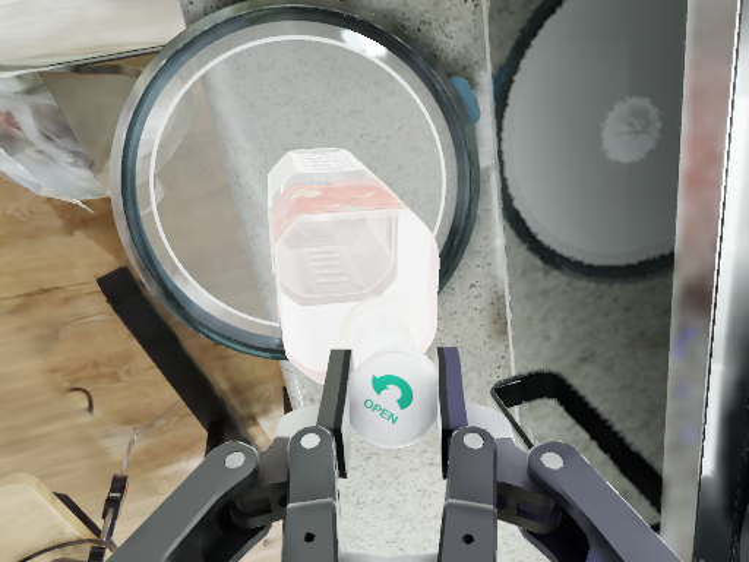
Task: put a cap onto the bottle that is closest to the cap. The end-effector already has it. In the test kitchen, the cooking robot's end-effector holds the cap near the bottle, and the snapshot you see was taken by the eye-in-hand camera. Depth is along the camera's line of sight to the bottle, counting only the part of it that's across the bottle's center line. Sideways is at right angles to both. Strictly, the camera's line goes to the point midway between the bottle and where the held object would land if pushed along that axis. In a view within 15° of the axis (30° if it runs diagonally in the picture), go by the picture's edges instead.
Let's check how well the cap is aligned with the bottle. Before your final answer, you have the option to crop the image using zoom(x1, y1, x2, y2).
zoom(290, 250, 480, 440)
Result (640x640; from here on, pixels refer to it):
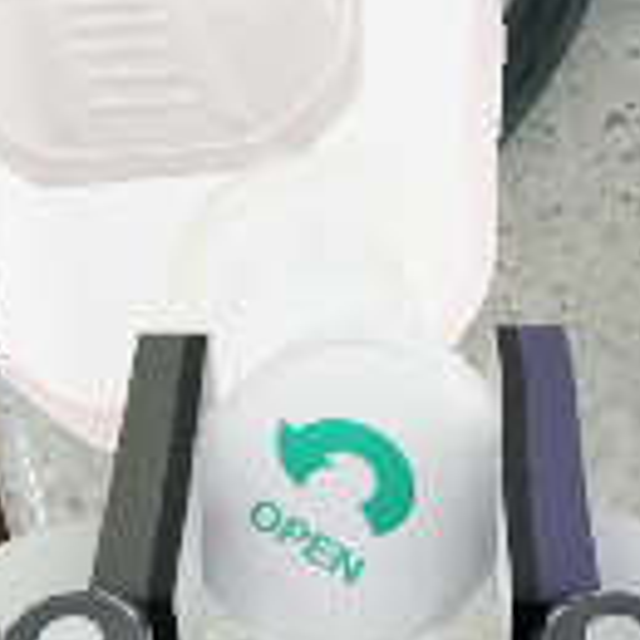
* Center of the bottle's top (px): x=328, y=370
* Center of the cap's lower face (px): x=362, y=474
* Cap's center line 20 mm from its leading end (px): x=356, y=499
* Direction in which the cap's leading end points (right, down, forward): [0.07, 0.09, 0.99]
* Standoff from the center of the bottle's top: 0.017 m
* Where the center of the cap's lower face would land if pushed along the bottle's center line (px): x=328, y=394
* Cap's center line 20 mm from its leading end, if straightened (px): x=410, y=589
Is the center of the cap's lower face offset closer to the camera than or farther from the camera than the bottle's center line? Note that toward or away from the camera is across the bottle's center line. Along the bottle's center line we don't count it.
Farther
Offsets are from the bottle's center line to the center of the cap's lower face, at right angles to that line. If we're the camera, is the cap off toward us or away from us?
away from us
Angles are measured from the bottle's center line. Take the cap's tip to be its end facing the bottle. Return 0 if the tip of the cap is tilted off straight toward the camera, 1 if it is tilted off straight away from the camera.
1
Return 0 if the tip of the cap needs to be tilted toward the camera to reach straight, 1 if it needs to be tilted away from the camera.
0
